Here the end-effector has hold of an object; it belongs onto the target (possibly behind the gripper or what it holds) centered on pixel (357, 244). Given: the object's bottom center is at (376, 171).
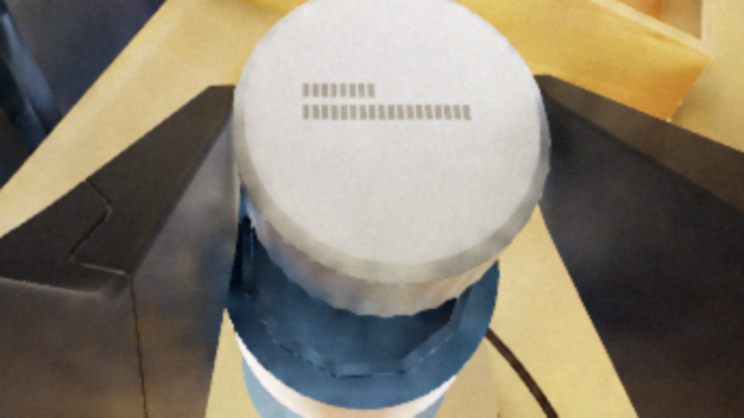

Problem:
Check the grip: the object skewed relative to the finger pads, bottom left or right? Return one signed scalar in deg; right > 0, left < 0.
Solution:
0

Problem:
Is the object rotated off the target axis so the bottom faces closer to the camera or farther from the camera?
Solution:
farther

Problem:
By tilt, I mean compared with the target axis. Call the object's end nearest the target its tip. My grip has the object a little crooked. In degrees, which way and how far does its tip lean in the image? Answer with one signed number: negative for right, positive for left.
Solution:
2°

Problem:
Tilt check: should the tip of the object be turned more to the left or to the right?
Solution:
right

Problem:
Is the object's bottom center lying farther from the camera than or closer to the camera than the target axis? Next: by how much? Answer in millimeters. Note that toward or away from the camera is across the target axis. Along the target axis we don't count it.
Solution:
farther, 10 mm

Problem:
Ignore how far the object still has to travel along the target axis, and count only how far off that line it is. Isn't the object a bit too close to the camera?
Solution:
No
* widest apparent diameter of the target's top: 243 px
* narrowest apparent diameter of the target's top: 231 px
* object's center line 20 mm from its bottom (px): (389, 116)
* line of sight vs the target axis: 20°
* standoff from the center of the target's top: 5 mm
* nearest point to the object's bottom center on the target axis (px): (358, 232)
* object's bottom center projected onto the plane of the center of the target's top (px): (374, 184)
